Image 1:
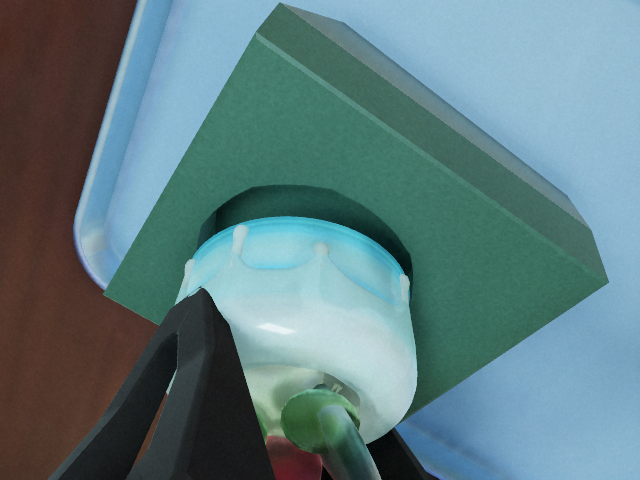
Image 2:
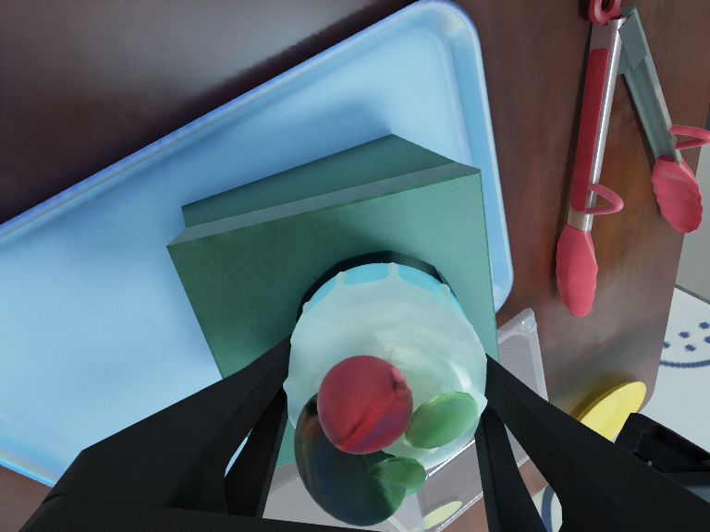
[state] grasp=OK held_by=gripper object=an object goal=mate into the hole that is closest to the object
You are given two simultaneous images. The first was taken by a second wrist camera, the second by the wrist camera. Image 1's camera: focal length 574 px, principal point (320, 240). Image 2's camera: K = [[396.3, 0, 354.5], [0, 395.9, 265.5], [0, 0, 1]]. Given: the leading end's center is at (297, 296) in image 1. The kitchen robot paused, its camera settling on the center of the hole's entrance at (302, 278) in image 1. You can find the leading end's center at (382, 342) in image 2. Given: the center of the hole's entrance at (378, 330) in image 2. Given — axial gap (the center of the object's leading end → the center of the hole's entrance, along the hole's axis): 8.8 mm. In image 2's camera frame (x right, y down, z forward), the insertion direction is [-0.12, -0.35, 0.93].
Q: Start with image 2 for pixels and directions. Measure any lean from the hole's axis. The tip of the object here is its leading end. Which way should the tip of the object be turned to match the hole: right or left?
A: Left
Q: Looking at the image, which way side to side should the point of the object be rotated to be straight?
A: Left
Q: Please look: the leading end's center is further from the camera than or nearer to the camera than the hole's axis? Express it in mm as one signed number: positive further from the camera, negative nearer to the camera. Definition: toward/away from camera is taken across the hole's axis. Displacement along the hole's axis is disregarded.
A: 0.5
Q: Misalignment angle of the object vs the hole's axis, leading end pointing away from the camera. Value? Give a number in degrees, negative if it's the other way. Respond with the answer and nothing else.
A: 4
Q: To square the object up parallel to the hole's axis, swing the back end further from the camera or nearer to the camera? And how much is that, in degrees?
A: 4° further
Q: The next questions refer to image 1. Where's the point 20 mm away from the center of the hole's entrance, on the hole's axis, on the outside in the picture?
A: (288, 324)
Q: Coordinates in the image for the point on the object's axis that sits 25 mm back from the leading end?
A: (289, 369)
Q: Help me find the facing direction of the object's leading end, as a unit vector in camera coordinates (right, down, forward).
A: [0.06, -0.71, 0.70]
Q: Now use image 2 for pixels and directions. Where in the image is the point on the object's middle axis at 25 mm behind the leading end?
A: (383, 381)
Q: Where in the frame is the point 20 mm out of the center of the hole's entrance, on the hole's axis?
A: (388, 358)
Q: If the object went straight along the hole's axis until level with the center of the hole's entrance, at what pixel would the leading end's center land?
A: (378, 331)
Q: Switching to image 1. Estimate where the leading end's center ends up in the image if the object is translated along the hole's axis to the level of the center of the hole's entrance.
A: (303, 277)
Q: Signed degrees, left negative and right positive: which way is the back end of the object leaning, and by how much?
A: +8°
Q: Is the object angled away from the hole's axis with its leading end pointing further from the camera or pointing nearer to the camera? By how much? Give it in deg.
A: 6° nearer
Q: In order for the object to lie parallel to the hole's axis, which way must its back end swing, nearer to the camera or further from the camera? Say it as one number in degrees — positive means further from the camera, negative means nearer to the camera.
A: -6
